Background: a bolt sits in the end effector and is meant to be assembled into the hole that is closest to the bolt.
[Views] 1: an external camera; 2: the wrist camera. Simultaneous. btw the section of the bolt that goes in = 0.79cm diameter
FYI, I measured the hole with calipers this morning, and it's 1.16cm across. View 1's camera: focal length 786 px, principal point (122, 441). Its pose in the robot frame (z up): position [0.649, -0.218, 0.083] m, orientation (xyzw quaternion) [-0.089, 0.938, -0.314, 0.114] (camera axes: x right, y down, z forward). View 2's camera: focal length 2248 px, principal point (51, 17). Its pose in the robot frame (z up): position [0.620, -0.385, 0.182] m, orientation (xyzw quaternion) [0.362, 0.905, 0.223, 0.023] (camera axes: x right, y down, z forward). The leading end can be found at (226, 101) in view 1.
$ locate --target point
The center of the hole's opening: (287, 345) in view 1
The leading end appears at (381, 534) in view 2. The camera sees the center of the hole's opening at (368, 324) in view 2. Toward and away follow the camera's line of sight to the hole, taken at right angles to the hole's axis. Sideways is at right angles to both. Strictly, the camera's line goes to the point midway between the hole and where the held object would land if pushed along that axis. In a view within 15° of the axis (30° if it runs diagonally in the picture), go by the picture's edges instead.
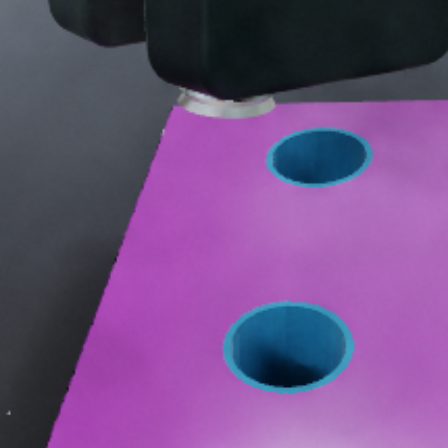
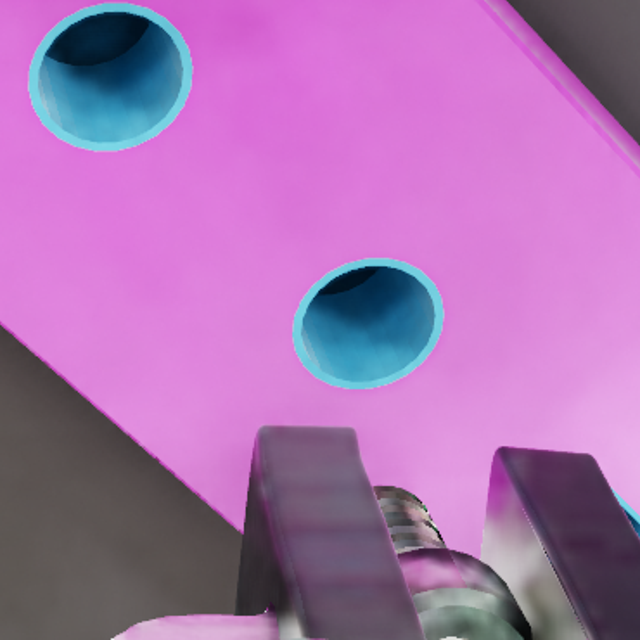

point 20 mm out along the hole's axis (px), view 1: (288, 175)
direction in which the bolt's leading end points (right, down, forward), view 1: [-0.01, 0.76, 0.65]
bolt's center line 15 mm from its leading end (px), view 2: (423, 625)
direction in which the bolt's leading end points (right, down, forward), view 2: [-0.05, -0.19, 0.98]
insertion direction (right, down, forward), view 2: [-0.12, -0.42, 0.90]
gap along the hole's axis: 25.5 mm
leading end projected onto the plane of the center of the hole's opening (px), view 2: (306, 347)
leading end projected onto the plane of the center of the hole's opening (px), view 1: (239, 327)

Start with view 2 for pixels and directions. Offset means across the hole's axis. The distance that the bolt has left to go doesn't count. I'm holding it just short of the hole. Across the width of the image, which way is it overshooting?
To the left.

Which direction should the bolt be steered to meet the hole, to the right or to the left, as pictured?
It should be steered to the right.

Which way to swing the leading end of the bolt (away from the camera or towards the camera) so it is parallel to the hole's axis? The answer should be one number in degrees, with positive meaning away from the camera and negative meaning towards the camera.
-14

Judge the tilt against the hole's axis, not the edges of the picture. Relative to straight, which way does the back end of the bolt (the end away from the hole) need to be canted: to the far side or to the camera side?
Far side

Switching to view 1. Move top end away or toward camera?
toward

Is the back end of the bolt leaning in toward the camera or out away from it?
away

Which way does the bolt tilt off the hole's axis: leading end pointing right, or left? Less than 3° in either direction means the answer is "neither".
left
